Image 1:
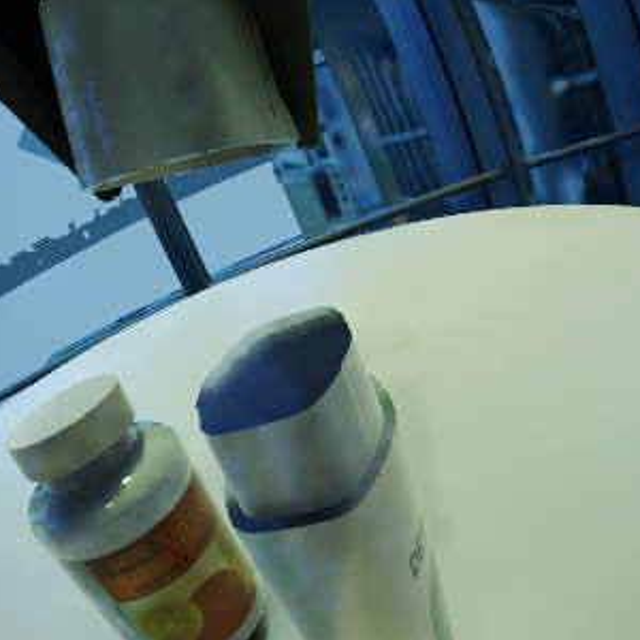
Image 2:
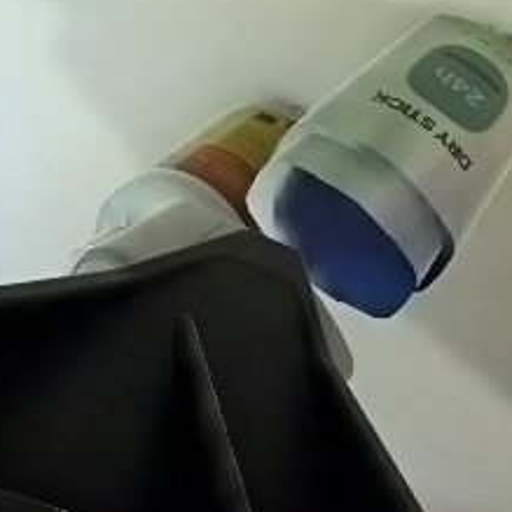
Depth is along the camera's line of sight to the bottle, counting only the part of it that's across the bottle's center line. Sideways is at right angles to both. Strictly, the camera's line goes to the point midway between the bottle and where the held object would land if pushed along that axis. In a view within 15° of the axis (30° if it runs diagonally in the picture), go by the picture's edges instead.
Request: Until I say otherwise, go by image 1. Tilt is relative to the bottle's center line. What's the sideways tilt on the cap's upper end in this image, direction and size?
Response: Right, 10°
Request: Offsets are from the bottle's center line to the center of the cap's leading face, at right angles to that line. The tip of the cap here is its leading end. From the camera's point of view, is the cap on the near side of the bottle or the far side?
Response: The far side.
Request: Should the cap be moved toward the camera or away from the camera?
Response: toward the camera
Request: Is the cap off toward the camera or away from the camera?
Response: away from the camera
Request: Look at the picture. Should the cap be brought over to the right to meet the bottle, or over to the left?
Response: left
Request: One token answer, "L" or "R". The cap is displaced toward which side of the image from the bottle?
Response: R
